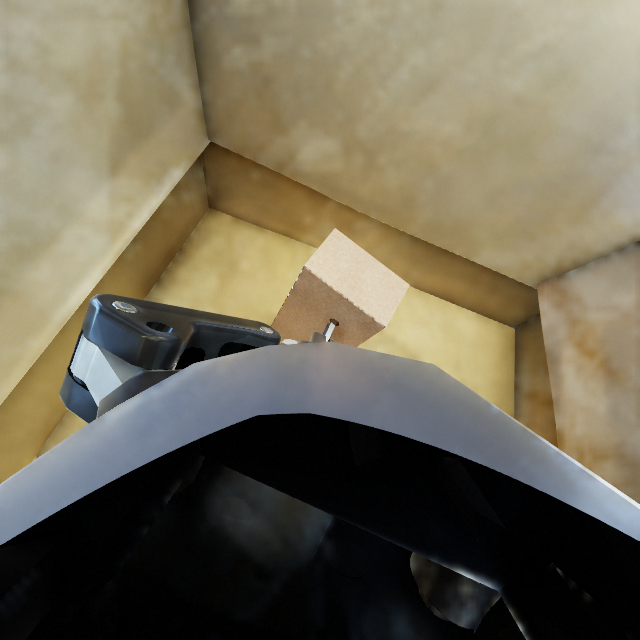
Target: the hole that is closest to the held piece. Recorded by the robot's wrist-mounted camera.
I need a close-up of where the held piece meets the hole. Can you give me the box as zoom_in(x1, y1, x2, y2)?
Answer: zoom_in(290, 290, 390, 390)
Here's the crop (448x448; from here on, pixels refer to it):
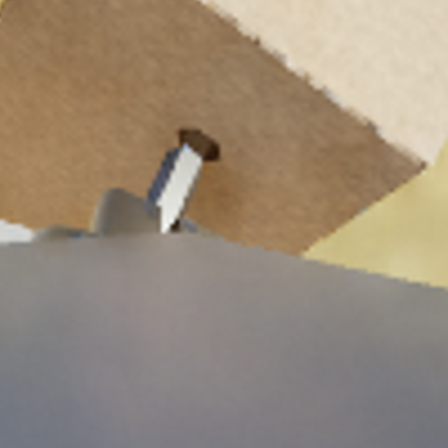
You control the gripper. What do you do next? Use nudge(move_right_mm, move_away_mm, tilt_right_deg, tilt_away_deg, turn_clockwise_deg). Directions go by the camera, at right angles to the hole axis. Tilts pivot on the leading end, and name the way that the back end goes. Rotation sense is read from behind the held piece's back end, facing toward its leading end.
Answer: nudge(0.2, 1.6, -8, 12, 0)
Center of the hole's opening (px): (198, 144)
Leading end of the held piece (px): (185, 160)
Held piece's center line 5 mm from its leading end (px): (173, 187)
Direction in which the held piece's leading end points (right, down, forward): [0.33, -0.68, 0.65]
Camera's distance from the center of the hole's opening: 19.3 cm
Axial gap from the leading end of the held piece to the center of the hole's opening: 3.9 mm
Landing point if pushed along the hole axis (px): (200, 138)
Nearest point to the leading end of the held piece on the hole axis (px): (184, 166)
